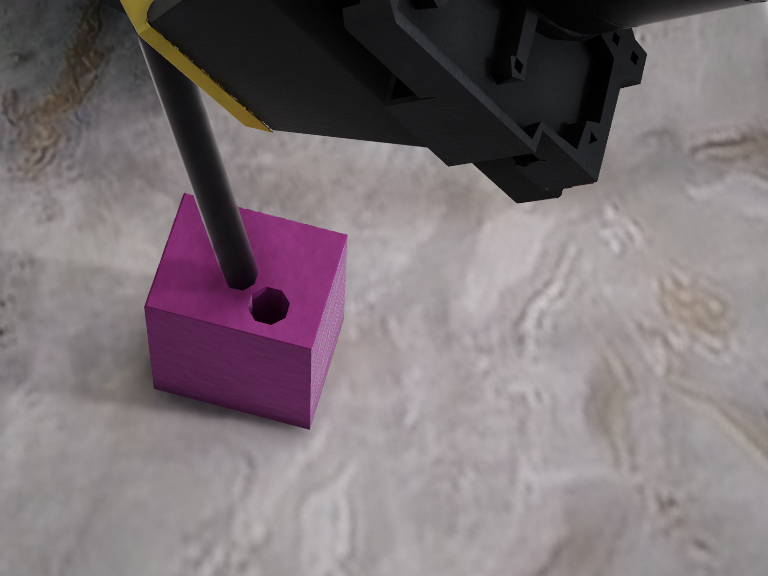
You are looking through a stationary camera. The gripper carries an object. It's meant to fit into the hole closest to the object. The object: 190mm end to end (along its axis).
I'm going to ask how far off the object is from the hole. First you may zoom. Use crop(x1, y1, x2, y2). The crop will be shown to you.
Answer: crop(180, 210, 330, 360)
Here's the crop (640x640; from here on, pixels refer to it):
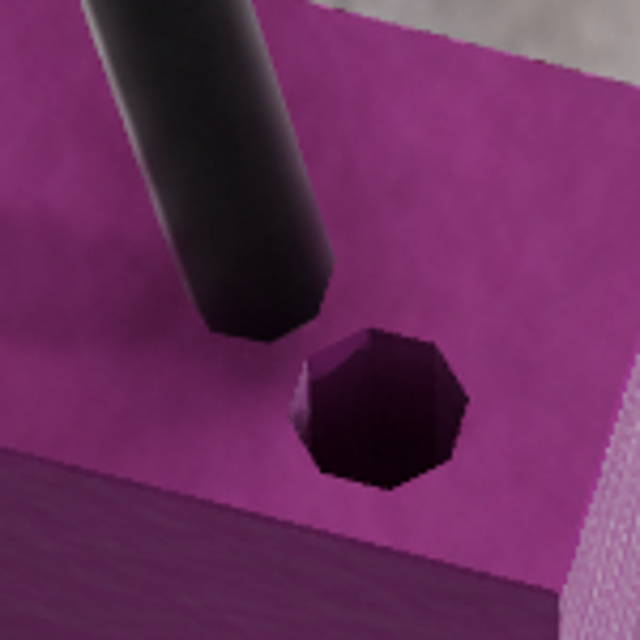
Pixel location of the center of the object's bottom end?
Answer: (264, 290)
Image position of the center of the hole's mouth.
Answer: (378, 408)
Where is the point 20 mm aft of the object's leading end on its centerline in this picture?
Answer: (205, 116)
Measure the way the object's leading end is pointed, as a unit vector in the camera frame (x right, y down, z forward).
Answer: [0.11, 0.46, 0.88]
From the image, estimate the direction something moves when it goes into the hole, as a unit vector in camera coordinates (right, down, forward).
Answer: [-0.03, 0.44, 0.90]
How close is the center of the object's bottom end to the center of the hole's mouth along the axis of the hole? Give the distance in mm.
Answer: 3.1 mm
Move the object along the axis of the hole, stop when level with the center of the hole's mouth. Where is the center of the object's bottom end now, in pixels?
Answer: (265, 314)
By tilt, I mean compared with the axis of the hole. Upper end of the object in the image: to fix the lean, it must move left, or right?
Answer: right
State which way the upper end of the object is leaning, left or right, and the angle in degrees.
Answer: Left, 8 degrees
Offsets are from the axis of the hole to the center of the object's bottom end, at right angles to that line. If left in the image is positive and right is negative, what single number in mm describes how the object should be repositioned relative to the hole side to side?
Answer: -6.1 mm
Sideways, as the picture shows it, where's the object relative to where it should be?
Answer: Too far left
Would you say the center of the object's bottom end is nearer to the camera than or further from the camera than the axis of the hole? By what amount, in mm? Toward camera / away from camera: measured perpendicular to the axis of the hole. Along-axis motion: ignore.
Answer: 5.9 mm further
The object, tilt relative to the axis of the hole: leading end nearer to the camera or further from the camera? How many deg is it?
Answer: 2° nearer
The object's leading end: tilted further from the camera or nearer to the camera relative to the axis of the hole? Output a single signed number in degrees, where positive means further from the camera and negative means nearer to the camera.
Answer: -2
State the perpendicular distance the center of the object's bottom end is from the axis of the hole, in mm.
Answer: 8.5
